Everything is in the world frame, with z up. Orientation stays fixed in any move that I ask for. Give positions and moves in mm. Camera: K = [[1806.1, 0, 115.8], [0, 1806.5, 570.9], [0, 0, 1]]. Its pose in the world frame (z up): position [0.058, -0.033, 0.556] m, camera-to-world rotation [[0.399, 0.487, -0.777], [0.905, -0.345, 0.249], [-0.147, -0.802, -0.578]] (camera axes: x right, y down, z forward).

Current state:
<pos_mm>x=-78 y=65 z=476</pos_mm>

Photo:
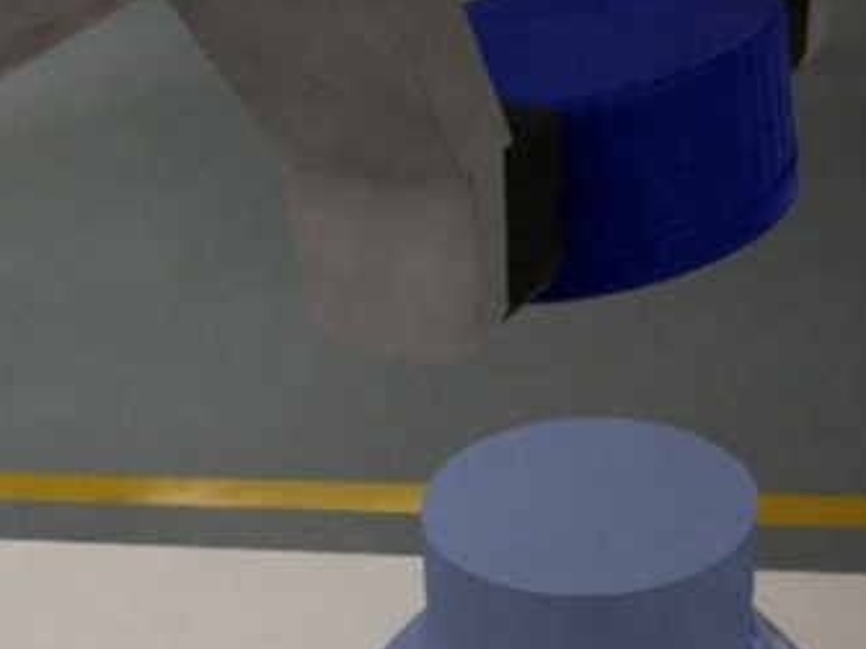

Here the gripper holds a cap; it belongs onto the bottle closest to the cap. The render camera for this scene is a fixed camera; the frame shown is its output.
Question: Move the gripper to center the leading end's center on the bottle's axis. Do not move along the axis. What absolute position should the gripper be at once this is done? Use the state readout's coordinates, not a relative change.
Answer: x=-75 y=64 z=476
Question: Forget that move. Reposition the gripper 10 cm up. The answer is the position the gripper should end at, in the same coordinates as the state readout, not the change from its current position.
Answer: x=-78 y=65 z=576
